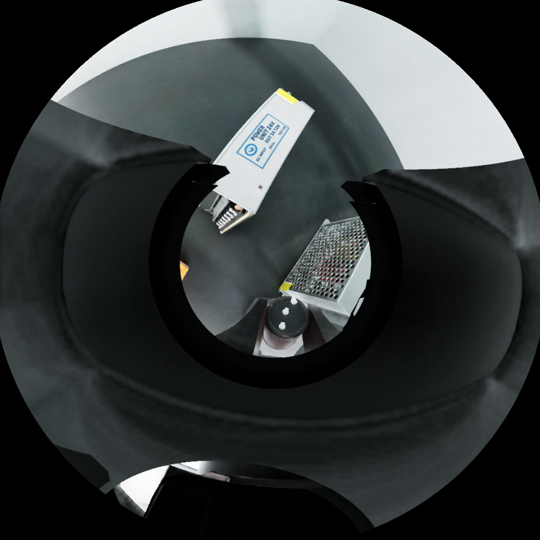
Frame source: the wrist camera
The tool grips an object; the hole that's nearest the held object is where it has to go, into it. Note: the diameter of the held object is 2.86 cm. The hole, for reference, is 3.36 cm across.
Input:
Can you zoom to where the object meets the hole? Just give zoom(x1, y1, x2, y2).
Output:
zoom(230, 290, 340, 400)
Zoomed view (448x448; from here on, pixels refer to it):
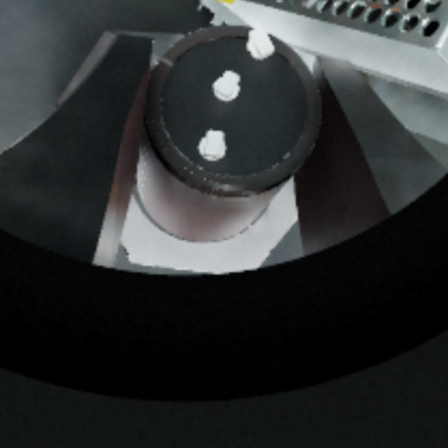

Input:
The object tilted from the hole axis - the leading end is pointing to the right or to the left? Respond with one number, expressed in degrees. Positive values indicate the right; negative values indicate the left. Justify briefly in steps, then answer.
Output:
Leading end at [203, 178]
50 mm back along its center line: [234, 103]
If it were straight, that would be at [206, 242]
The difference has a component of 28.7 px to the right
At about 6.47 px/mm, that's 28.7 / 6.47 = 4.4 mm
Its back end leans asin(4.4 / 50) = 5° that way, so its leading end points to the left
Answer: -5

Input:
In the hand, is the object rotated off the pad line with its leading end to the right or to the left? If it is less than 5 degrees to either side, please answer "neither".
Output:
neither

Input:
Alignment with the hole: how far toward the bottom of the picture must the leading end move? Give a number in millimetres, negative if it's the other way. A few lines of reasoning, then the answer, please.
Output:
Leading end at [203, 178], hole at [204, 172]
Gap along the axis ≈ 6.5 mm
Pushed straight in, it lands at [202, 173]
Its miss has a component of 0.8 px toward the bottom of the picture
Scale that way ≈ 4.31 px/mm
Offset = 0.8 / 4.31 = 0.2 mm
Answer: -0.2

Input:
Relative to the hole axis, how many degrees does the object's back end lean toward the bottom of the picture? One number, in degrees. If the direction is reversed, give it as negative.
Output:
-25

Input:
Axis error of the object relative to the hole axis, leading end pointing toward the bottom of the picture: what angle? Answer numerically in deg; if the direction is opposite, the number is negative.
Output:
25

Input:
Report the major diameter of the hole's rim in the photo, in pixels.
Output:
150

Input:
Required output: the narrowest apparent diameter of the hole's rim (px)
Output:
143

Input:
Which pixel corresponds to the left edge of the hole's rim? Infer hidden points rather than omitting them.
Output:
[129, 171]

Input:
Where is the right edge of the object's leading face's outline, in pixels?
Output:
[268, 179]

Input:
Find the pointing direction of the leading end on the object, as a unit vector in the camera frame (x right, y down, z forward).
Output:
[-0.05, 0.54, 0.84]

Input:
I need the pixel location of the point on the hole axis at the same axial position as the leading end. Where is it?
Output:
[204, 177]

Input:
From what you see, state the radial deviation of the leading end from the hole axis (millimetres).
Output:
0.4
